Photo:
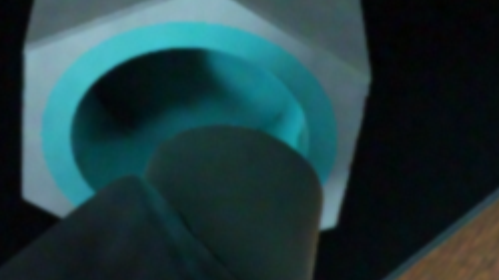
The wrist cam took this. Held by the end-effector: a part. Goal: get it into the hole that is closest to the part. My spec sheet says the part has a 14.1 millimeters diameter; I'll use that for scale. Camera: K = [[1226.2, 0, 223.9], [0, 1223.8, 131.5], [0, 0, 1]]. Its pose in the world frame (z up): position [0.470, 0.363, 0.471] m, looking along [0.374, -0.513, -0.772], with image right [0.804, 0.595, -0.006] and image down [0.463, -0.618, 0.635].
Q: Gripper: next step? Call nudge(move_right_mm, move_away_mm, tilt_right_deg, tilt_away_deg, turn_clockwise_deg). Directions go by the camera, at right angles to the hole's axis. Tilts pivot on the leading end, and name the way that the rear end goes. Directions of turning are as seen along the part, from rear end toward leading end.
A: nudge(-3.6, -0.1, 9, -4, 0)

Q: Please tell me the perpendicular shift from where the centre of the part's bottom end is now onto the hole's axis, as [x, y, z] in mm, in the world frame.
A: [-3.0, -2.0, 0.0]

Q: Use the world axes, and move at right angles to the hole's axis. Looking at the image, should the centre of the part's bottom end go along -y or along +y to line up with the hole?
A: -y

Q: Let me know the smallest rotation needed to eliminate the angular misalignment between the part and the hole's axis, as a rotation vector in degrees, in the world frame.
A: [-8, 6, 0]

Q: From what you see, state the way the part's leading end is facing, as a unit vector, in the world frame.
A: [0.10, 0.14, -0.98]

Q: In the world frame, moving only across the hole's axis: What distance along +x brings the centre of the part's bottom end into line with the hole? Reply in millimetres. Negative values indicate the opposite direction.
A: -3
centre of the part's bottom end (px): x=234, y=186
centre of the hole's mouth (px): x=189, y=144
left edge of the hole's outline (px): x=70, y=141
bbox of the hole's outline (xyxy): [70, 47, 307, 229]
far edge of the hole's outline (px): x=188, y=230
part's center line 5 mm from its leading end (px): x=223, y=233
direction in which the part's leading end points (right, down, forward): [0.17, -0.67, 0.72]
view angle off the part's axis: 46 degrees
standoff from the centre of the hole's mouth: 5 mm
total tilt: 10 degrees
